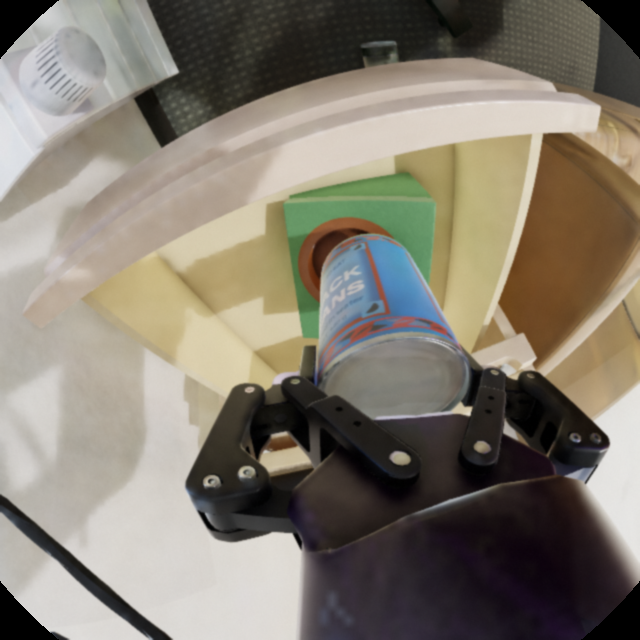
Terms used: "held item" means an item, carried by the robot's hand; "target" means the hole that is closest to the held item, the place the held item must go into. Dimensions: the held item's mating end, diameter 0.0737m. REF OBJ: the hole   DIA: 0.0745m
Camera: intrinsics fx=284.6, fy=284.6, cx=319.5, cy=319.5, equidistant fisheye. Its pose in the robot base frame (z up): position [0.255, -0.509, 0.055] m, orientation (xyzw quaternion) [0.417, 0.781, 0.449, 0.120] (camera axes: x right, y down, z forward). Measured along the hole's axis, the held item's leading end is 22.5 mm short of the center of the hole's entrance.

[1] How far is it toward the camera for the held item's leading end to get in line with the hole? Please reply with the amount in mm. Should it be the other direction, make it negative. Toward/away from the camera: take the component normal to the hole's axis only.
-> -7

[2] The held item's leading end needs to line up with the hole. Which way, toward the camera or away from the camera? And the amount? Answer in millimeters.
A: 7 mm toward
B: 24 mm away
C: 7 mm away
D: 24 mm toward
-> C

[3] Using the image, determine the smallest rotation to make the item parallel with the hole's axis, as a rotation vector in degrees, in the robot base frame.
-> [9, 5, 3]

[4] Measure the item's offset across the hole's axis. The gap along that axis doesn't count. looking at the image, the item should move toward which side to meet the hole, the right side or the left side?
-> the left side

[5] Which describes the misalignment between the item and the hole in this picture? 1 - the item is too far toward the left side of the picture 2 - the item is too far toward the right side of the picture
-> 2

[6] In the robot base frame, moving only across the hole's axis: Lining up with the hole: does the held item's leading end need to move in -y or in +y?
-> -y

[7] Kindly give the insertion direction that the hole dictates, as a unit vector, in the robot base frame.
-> [0.00, 0.48, -0.88]

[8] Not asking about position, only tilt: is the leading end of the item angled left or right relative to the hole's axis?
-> left

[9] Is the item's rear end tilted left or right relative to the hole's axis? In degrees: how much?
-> 10° right
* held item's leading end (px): [368, 277]
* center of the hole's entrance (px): [350, 269]
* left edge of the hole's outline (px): [308, 262]
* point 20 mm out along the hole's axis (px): [347, 280]
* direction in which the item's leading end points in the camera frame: [0.02, -0.61, 0.79]
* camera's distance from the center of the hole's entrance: 24.5 cm
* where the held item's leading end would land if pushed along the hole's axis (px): [369, 265]
